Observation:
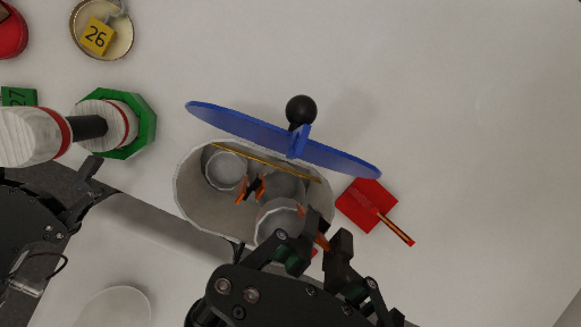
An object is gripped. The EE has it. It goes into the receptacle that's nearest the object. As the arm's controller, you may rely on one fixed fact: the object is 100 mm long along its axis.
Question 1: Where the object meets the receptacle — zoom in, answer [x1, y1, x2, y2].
[180, 97, 410, 327]
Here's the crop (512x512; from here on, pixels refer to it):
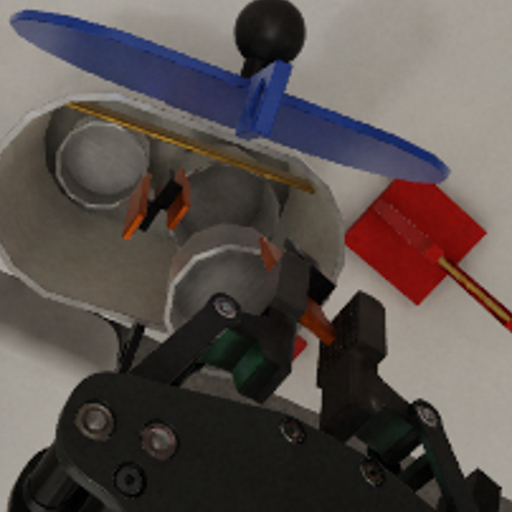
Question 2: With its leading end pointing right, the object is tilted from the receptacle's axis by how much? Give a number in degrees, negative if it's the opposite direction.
0
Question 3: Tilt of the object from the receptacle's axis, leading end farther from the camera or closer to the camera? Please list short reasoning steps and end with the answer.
Leading end at x=227, y=282
50 mm back along its center line: x=236, y=326
If it were straight, that would be at x=241, y=344
The difference has a component of 18.4 px closer to the camera
At about 2.87 px/mm, that's 18.4 / 2.87 = 6.4 mm
Its rear end leans asin(6.4 / 50) = 7° that way, so its leading end points farther from the camera
So: farther
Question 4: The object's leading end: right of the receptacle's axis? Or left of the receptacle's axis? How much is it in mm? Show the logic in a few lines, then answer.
Leading end at x=227, y=282, receptacle at x=223, y=216
Gap along the axis ≈ 83.5 mm
Pushed straight in, it lands at x=213, y=218
Its miss has a component of 10.0 px left
Scale that way ≈ 1.93 px/mm
Offset = 10.0 / 1.93 = 5.2 mm
So: left, 5.2 mm
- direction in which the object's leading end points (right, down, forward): [-0.08, -0.08, 0.99]
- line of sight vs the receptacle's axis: 18 degrees
